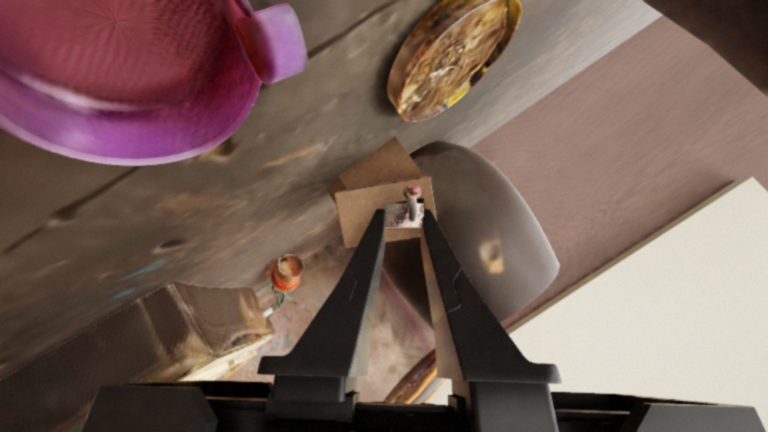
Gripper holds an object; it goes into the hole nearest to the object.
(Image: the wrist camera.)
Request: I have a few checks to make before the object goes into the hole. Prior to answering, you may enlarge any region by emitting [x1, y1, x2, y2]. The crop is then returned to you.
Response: [340, 170, 460, 290]
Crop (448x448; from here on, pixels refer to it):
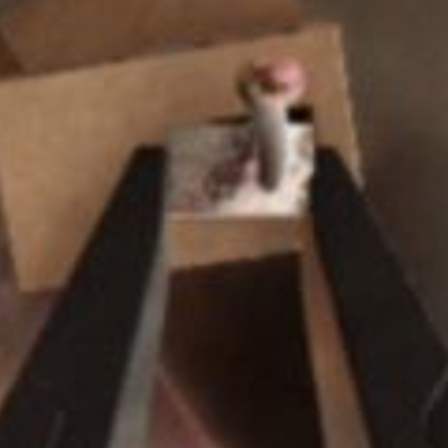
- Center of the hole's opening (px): (256, 153)
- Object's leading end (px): (235, 174)
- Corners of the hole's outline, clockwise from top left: (188, 124), (312, 104), (324, 181), (201, 201)
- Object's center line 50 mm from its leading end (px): (269, 129)
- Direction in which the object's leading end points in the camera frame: [0.01, 0.08, 1.00]
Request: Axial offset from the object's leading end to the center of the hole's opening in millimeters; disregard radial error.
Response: Hard to tell when looking along the axis: about 22 to 39 mm. A look from the side would settle it.
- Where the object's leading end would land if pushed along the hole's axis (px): (235, 151)
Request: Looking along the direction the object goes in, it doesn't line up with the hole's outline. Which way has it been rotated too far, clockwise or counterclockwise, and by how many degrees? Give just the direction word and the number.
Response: clockwise 10
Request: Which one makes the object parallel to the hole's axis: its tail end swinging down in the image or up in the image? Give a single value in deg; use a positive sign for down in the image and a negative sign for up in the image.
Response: 13
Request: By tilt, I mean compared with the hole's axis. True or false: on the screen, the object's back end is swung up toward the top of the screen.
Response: True
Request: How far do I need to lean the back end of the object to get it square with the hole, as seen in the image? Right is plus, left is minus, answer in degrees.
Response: -3°
